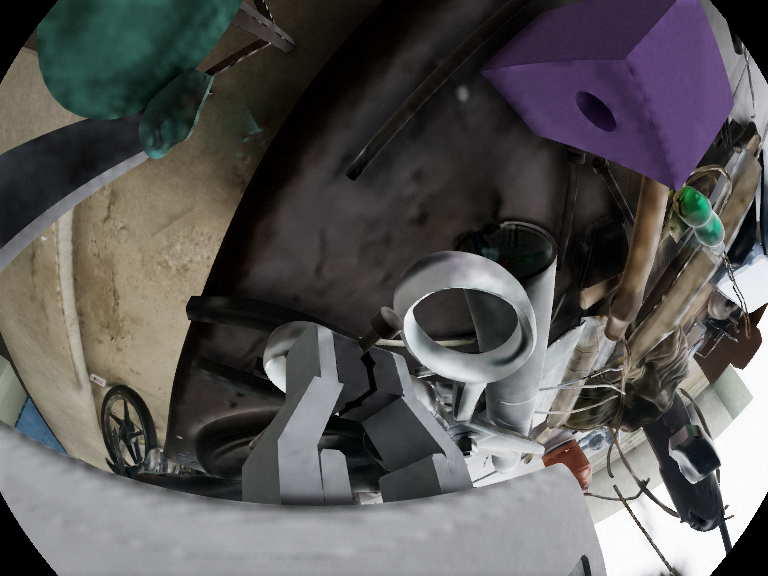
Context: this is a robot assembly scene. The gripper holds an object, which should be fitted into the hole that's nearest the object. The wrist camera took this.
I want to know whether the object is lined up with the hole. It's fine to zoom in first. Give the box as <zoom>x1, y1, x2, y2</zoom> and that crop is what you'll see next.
<zoom>270, 40, 710, 480</zoom>
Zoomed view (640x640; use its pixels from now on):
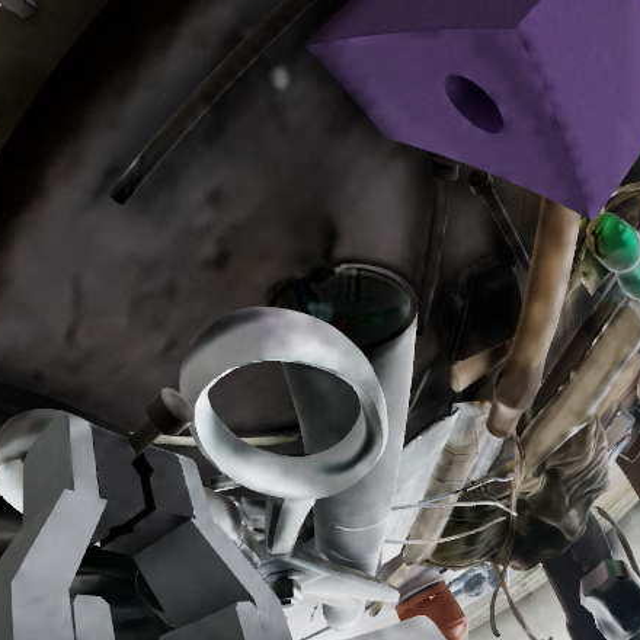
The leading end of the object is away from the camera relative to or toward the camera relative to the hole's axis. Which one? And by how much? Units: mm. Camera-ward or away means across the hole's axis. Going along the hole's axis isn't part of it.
1.9 mm away
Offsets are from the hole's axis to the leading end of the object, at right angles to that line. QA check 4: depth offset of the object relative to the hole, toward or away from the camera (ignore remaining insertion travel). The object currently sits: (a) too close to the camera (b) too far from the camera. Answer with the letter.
b
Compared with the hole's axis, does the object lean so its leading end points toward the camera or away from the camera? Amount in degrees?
1° toward
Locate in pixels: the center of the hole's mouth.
[473, 104]
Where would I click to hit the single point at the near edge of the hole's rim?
[485, 91]
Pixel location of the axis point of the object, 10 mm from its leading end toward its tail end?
[143, 437]
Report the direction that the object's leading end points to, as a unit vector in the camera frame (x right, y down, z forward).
[0.63, -0.66, -0.41]
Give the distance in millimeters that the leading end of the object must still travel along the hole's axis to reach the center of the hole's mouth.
70.9 mm
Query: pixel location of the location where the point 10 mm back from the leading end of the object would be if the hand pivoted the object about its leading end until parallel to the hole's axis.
[143, 437]
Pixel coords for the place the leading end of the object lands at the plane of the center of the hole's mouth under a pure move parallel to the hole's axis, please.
[469, 107]
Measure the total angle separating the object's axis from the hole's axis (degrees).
1
